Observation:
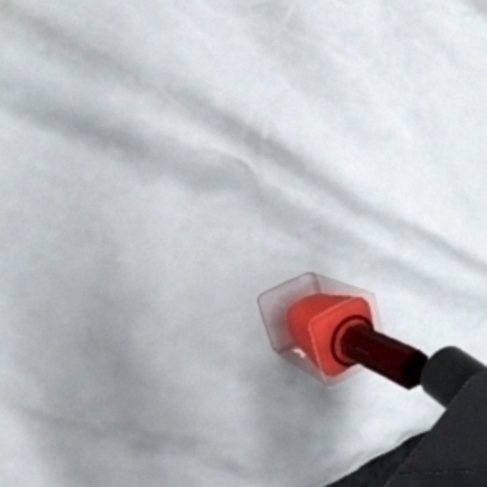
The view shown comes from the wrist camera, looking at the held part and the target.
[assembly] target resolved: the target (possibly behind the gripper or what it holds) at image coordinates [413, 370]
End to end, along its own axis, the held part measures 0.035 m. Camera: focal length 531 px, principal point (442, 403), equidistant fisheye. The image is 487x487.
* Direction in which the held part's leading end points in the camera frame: [-0.59, -0.47, 0.65]
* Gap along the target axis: 6.3 mm
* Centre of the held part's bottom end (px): (443, 371)
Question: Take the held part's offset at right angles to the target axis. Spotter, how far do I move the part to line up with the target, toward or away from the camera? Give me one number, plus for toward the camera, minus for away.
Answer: +5.2 mm
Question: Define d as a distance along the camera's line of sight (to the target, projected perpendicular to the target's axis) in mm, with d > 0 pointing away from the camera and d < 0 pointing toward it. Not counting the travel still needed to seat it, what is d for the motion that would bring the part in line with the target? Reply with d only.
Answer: -5.2
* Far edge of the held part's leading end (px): (460, 379)
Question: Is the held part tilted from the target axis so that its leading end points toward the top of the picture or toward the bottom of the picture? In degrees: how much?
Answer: Up, 8°
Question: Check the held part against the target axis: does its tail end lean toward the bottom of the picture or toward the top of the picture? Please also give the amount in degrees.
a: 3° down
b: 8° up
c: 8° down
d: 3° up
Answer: c
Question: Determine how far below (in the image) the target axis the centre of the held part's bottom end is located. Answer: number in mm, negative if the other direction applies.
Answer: -3.4
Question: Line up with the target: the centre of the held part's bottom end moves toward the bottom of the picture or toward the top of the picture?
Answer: Down
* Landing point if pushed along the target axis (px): (429, 364)
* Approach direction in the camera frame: [-0.68, -0.35, 0.64]
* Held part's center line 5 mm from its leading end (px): (453, 378)
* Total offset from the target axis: 6.2 mm
